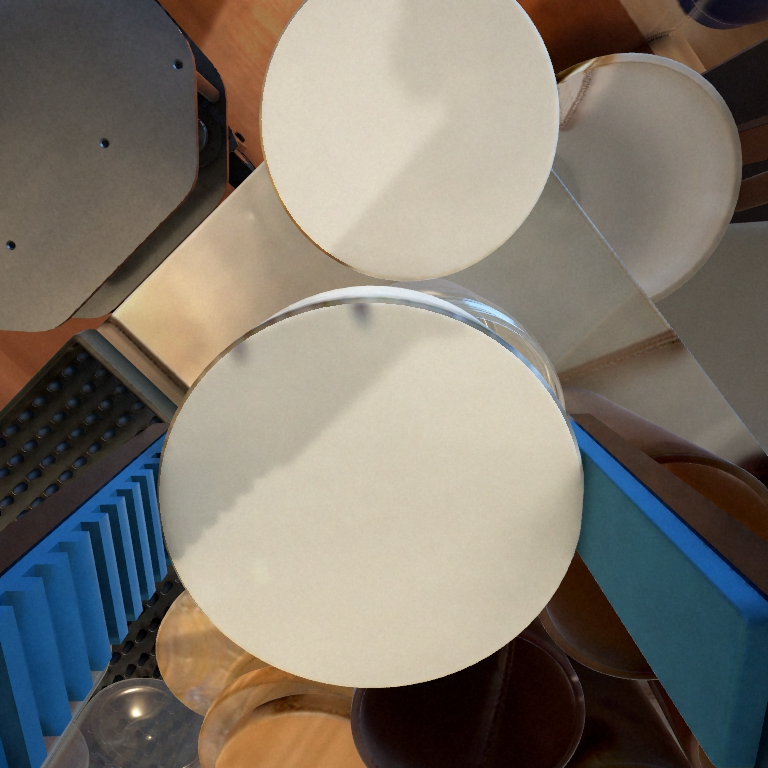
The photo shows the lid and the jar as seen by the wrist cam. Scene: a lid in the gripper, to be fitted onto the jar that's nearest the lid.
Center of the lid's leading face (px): (373, 458)
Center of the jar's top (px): (451, 430)
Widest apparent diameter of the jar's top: 233 px
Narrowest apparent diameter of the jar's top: 215 px
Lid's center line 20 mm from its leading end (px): (371, 512)
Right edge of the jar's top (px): (567, 409)
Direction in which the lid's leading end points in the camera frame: [0.00, -0.25, 0.97]
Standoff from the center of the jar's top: 31 mm
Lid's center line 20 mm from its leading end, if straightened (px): (371, 513)
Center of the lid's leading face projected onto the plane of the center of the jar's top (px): (375, 406)
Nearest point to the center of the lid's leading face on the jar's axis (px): (472, 488)
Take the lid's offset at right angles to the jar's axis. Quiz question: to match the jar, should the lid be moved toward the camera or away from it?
Away from it
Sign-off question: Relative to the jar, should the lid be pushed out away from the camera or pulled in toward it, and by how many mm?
Out away from the camera, 9 mm
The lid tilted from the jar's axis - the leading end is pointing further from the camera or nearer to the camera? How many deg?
0 deg
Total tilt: 0 deg
